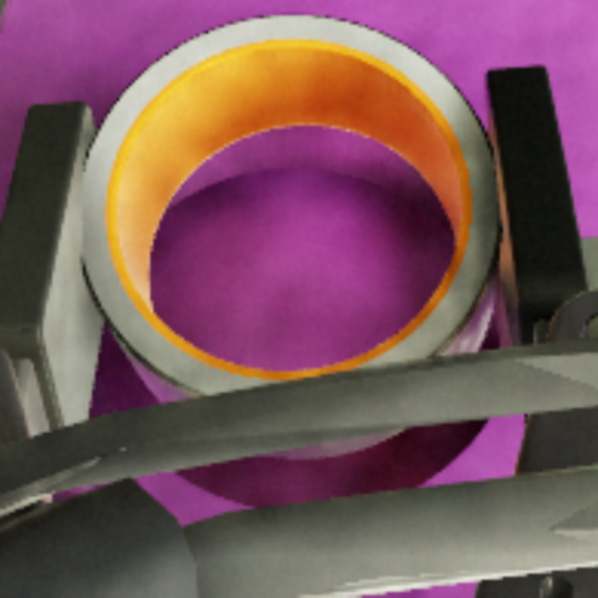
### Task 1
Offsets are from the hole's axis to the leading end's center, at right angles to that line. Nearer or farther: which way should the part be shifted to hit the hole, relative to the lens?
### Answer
Nearer
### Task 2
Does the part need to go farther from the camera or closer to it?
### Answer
Closer to the camera, by 3 mm.
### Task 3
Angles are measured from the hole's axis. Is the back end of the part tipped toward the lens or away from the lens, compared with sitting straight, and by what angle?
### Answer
Toward the lens, 6.9°
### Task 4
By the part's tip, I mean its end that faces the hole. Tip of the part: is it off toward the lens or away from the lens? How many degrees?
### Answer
Away from the lens, 6.9°
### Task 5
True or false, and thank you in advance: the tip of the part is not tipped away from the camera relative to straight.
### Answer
False
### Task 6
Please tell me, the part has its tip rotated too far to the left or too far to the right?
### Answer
Too far to the right.
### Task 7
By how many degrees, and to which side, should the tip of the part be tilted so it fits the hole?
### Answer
4.6° to the left
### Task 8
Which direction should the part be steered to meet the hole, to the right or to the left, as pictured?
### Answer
It should be steered to the right.
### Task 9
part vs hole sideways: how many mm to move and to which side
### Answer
1 mm, right
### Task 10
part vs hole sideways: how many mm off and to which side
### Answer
1 mm, left
